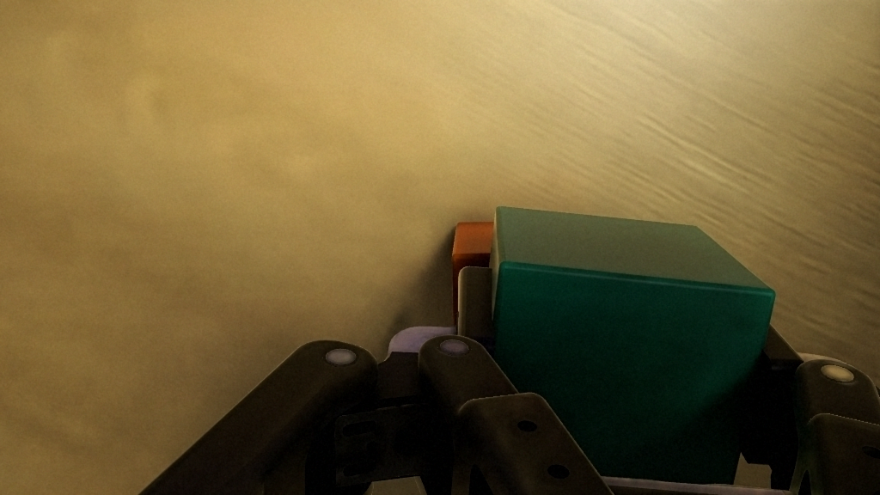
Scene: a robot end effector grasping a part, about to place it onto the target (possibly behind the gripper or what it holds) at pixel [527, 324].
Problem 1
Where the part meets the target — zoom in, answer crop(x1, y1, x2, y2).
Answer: crop(410, 25, 880, 495)
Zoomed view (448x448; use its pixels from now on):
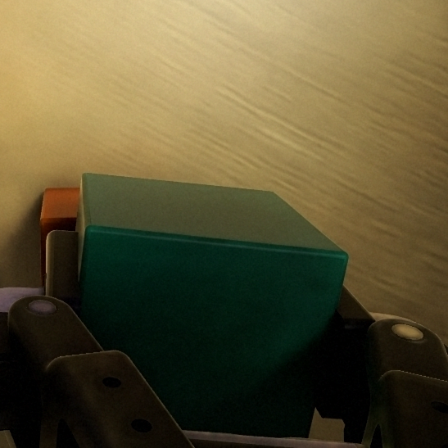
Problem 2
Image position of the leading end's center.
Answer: (164, 272)
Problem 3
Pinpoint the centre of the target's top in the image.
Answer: (111, 285)
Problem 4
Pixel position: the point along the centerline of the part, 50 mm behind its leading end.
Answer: (198, 359)
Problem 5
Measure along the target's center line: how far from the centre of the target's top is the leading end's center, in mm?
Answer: 3.1 mm
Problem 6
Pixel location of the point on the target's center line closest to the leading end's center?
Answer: (112, 289)
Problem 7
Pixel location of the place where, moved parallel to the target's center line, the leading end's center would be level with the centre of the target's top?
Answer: (163, 269)
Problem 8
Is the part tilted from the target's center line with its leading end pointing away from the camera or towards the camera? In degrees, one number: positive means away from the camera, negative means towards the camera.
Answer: -1
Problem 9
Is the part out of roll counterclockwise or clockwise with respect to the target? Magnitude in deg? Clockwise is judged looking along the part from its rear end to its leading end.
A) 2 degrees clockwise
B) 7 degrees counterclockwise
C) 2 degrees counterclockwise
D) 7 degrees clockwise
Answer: D
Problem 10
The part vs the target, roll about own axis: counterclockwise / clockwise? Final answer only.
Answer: Clockwise
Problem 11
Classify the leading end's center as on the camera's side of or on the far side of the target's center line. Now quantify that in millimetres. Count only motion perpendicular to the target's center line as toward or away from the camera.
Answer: Camera's side, 1.1 mm
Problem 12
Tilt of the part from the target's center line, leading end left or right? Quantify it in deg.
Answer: 0 degrees
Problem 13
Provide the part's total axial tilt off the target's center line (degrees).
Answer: 1 degree
